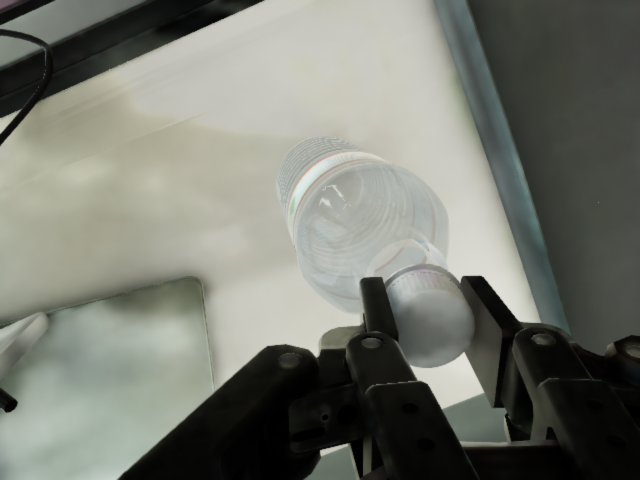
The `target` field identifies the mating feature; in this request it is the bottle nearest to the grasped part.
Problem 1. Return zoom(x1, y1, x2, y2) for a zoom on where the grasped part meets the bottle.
zoom(360, 180, 540, 360)
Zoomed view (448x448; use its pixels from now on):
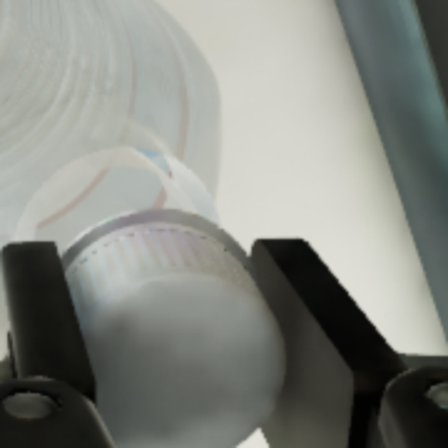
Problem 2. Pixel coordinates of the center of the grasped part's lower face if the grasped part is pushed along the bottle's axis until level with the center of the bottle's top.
(139, 298)
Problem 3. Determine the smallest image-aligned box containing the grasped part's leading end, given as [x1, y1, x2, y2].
[37, 206, 260, 406]
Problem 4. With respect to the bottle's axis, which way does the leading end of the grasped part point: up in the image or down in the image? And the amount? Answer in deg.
4.4° up
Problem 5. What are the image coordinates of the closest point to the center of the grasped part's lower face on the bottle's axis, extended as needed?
(126, 261)
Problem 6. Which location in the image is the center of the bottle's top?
(117, 251)
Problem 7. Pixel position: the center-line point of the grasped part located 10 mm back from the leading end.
(164, 347)
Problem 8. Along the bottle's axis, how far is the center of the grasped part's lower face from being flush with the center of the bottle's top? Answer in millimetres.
4 mm
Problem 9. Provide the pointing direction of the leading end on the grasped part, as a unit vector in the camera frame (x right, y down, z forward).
[-0.01, -0.34, 0.94]
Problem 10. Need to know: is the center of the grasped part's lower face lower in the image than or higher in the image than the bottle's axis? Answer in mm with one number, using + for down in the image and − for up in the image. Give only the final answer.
6
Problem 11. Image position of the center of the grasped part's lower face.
(148, 309)
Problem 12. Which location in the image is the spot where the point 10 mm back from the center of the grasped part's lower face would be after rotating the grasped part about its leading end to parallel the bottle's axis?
(175, 341)
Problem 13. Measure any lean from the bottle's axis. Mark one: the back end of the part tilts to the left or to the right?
left
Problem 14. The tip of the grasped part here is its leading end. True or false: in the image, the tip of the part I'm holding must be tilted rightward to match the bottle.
False
